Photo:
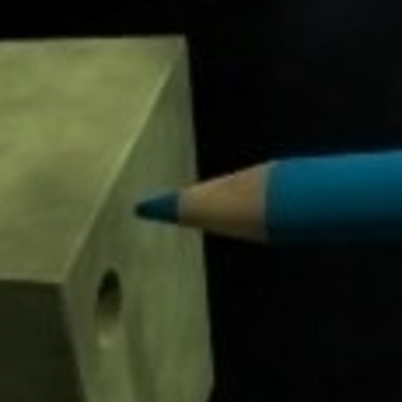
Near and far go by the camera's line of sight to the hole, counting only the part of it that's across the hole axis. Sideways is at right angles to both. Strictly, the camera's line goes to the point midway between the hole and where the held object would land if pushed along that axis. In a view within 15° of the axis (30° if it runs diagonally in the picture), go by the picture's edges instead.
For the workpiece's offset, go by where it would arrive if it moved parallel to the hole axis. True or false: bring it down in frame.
True

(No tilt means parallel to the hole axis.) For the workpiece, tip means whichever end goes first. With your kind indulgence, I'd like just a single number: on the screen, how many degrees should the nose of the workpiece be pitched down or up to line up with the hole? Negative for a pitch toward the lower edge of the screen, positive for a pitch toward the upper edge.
+4°
